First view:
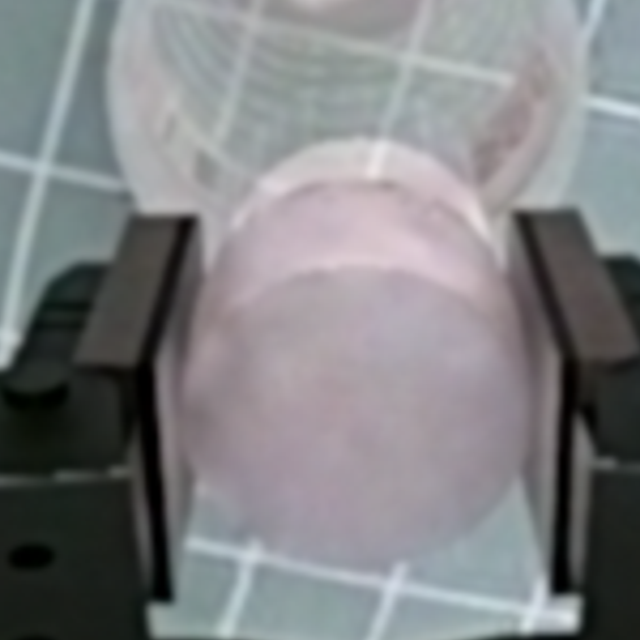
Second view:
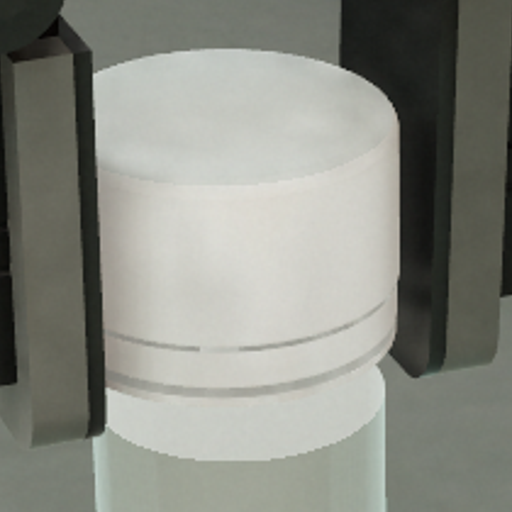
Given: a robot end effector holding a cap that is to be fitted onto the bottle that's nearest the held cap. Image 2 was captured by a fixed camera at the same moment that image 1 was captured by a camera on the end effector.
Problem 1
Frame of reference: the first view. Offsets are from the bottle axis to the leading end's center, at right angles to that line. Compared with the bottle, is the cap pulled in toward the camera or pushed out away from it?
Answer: Pushed out

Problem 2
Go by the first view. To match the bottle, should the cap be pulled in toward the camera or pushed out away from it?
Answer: Pulled in

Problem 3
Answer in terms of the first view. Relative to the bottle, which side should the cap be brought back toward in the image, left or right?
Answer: Right
